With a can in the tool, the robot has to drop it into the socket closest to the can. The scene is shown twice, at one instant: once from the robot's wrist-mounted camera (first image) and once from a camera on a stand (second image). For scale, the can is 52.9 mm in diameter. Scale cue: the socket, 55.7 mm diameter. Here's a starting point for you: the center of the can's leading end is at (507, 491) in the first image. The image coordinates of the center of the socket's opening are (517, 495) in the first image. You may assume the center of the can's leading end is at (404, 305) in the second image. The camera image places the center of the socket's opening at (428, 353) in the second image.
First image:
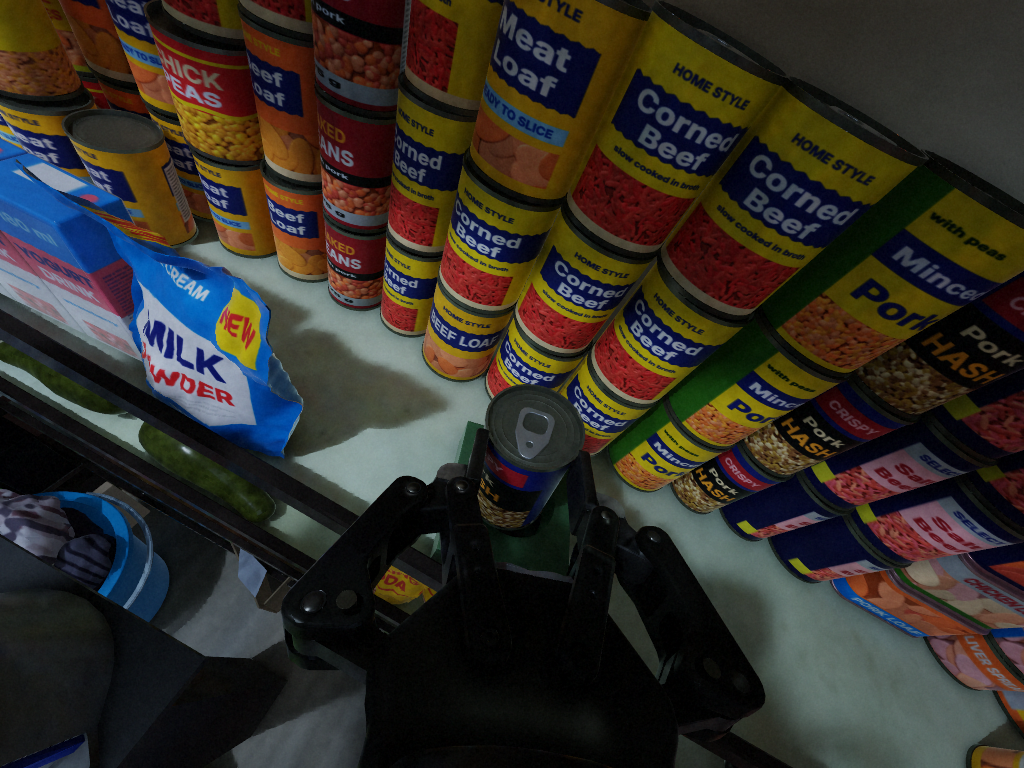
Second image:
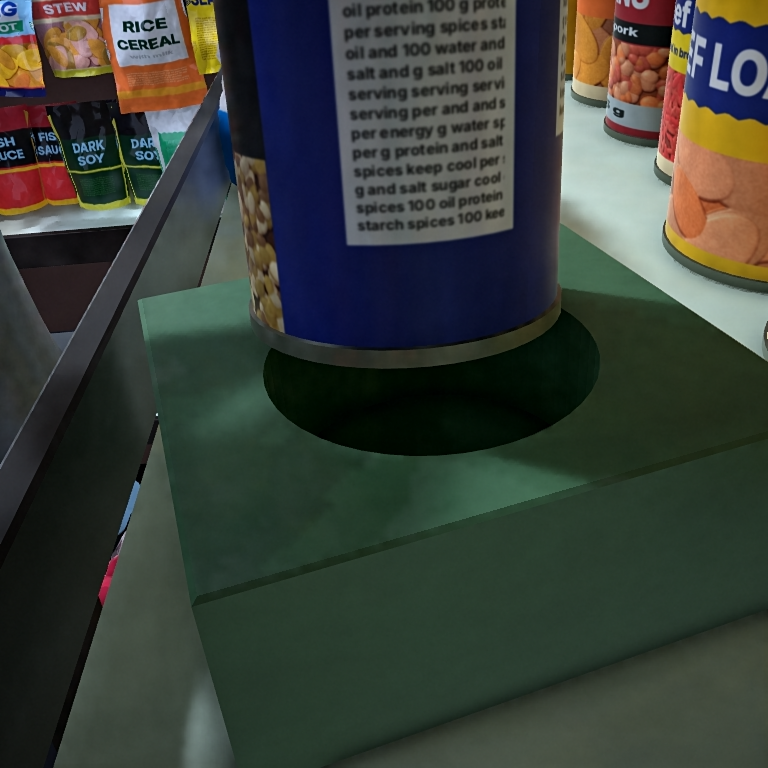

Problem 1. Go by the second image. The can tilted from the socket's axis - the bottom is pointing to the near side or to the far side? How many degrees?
Near side, 8°
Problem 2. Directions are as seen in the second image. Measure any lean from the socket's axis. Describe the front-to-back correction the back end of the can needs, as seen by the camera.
Leaning toward the camera
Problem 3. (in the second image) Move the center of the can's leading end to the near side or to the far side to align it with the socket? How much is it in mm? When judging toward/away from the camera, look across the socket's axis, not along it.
Near side, 7.9 mm
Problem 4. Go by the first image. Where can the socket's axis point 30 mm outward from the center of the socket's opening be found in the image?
(532, 479)
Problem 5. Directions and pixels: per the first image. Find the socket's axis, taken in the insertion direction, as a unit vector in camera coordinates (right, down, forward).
[-0.30, 0.57, 0.77]
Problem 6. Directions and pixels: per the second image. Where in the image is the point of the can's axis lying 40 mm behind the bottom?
(392, 57)
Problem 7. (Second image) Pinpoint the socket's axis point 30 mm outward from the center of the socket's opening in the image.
(420, 179)
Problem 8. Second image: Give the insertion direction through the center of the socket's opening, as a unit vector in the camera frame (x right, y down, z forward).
[0.07, 0.84, 0.54]
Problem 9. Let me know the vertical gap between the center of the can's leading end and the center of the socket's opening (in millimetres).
5.2 mm
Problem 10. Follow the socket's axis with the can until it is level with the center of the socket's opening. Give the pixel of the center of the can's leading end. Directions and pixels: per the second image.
(406, 332)
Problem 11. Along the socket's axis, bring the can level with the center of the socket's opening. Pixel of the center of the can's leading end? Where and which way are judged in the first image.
(505, 493)
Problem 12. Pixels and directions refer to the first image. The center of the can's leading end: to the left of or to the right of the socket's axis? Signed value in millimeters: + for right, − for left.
-8.7
